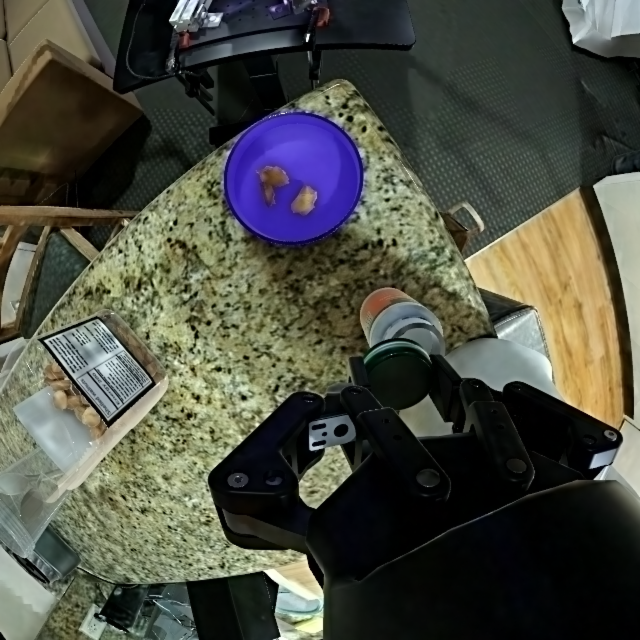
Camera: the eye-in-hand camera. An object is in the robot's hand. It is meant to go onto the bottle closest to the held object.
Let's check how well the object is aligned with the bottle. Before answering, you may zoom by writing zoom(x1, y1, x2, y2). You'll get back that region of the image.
zoom(270, 300, 450, 480)
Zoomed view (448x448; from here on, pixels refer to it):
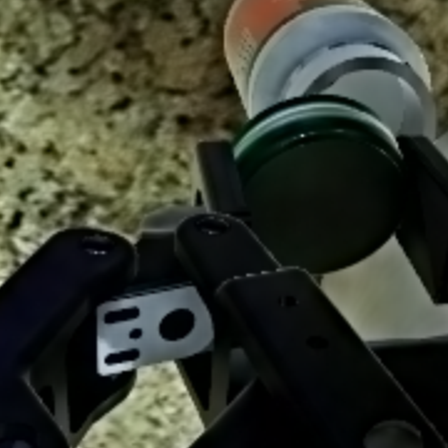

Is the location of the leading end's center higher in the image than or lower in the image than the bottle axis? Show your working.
Leading end at (309, 170), bottle at (365, 131)
Gap along the axis ≈ 17.6 mm
Pushed straight on, it lands at (295, 142)
Its miss has a component of 10.5 px down in the image
Scale that way ≈ 3.9 px/mm
Offset = 10.5 / 3.9 = 2.7 mm
=> Lower

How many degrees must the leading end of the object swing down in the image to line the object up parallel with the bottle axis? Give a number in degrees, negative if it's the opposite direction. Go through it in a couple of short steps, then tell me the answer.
Leading end at (309, 170)
10 mm back along its center line: (317, 198)
If it were straight, that would be at (318, 189)
The difference has a component of 10.3 px down in the image
At about 4.38 px/mm, that's 10.3 / 4.38 = 2.4 mm
Its tail end leans asin(2.4 / 10) = 14° that way, so its leading end points up in the image
=> 14

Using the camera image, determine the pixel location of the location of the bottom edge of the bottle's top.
(357, 202)

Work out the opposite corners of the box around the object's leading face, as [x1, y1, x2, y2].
[220, 92, 396, 238]

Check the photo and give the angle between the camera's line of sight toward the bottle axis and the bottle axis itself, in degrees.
25

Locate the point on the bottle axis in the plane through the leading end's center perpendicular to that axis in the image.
(385, 157)
